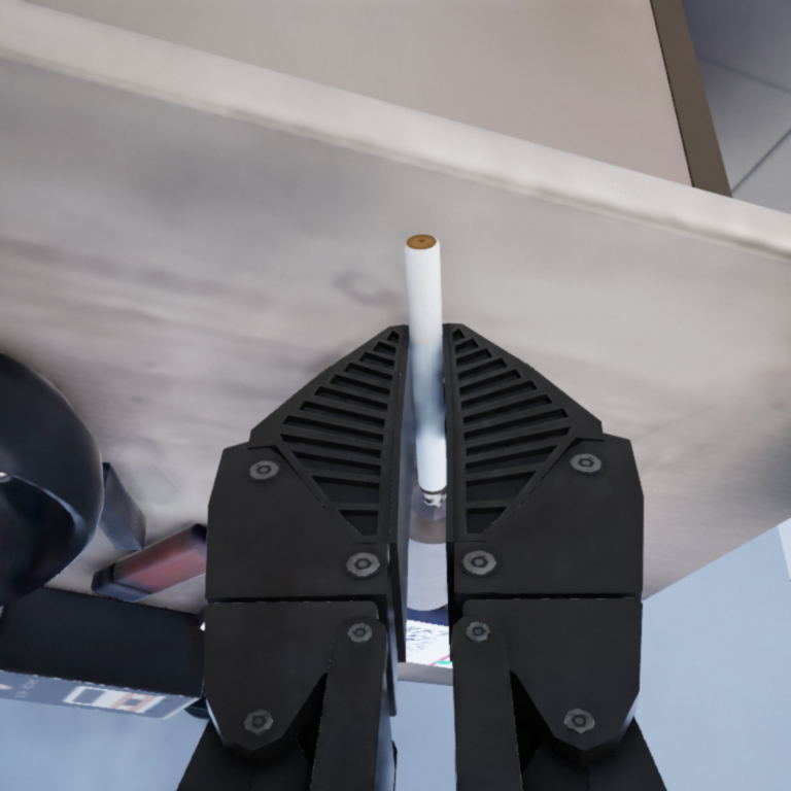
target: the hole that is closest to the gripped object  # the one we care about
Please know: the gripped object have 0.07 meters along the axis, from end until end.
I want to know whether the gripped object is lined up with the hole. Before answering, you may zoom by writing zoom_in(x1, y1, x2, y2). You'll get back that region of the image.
zoom_in(390, 410, 560, 580)
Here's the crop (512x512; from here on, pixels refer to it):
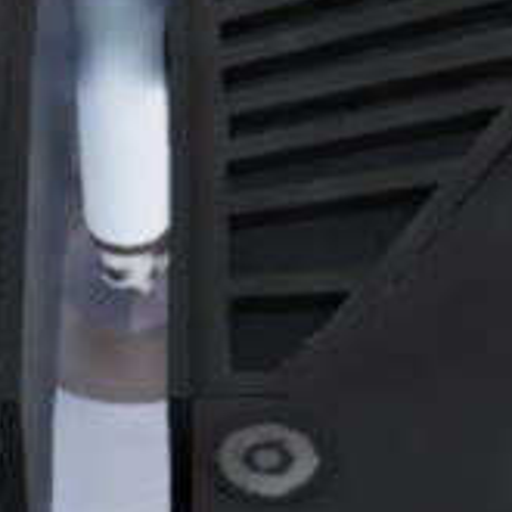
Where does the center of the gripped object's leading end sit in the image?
[131, 279]
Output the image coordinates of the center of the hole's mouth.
[124, 269]
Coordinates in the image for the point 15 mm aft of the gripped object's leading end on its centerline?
[124, 141]
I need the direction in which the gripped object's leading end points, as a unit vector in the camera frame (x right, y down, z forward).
[0.06, 0.77, 0.64]
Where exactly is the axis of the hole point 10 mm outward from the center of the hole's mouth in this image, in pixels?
[131, 212]
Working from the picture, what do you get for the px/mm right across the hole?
12.6
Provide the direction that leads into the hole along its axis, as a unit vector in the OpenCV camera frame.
[-0.02, 0.53, 0.84]
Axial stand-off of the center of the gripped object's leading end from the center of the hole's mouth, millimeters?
2.5 mm
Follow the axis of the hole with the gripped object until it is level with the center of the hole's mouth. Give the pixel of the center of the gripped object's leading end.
[129, 292]
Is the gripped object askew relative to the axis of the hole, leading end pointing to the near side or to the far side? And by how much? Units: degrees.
17° to the near side
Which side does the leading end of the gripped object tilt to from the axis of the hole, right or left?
Right
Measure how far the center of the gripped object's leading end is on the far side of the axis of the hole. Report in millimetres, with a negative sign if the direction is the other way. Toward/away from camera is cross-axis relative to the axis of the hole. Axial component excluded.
-2.0
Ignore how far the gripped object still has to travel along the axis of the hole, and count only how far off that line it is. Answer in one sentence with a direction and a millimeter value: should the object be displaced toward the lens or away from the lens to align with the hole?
It should be displaced 2.0 mm away from the lens.
